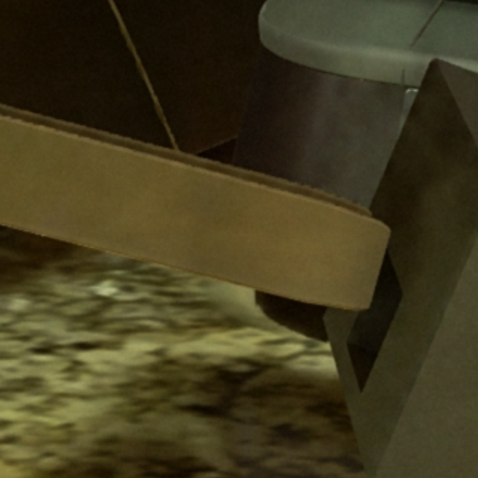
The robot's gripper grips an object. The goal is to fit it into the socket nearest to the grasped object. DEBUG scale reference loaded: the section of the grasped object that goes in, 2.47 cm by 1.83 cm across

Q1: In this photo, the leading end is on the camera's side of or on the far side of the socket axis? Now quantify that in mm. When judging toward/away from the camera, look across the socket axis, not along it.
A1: Camera's side, 4.7 mm
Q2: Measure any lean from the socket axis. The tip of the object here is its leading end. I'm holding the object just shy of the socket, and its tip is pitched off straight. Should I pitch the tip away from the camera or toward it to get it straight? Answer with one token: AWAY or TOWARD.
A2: AWAY
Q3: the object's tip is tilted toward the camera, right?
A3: yes
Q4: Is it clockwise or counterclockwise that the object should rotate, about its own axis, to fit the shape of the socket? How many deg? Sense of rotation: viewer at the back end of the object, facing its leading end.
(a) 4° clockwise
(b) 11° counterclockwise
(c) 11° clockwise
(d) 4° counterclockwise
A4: c
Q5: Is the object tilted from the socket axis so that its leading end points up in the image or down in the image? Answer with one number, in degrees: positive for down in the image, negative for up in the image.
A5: -4
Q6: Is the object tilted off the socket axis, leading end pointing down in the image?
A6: No
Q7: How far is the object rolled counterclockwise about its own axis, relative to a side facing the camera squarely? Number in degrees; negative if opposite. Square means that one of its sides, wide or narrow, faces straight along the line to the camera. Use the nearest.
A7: -6
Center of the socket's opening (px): (373, 319)
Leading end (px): (369, 259)
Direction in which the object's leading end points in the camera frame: [0.95, 0.25, 0.21]
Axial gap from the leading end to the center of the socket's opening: 5.4 mm
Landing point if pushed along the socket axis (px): (397, 269)
